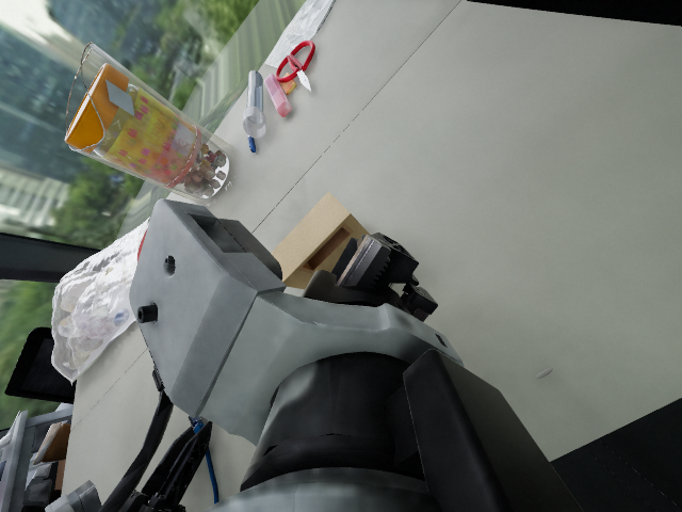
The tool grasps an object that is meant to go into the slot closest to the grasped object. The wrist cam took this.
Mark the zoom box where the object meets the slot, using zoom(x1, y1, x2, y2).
zoom(240, 150, 390, 300)
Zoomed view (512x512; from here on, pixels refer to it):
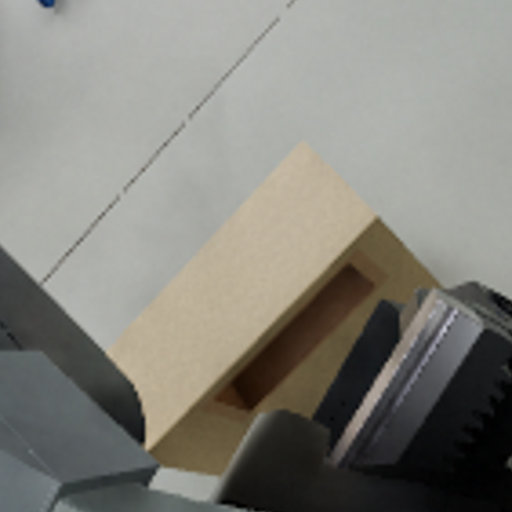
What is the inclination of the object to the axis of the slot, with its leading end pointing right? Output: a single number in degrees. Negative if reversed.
-12
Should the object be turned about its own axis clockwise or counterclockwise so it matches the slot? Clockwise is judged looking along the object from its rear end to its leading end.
clockwise
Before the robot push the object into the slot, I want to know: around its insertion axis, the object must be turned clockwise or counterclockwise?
Clockwise
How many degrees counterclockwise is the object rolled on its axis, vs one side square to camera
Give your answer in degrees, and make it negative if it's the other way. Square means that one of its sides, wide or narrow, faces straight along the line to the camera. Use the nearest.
21
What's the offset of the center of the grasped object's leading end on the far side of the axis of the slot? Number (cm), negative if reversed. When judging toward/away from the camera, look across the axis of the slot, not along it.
-1.80
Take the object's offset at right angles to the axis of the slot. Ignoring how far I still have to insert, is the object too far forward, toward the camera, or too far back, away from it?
It's too far forward.
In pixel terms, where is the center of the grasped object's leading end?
[342, 396]
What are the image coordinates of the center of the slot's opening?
[296, 342]
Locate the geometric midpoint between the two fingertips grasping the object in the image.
[385, 418]
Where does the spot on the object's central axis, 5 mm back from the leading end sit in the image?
[356, 408]
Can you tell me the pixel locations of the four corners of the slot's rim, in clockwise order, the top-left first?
[348, 262], [376, 286], [250, 412], [212, 399]
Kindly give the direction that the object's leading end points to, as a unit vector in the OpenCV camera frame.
[-0.71, -0.56, 0.42]
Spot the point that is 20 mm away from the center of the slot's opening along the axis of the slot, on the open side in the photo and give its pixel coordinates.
[332, 388]
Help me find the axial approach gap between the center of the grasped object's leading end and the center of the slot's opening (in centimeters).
3.32
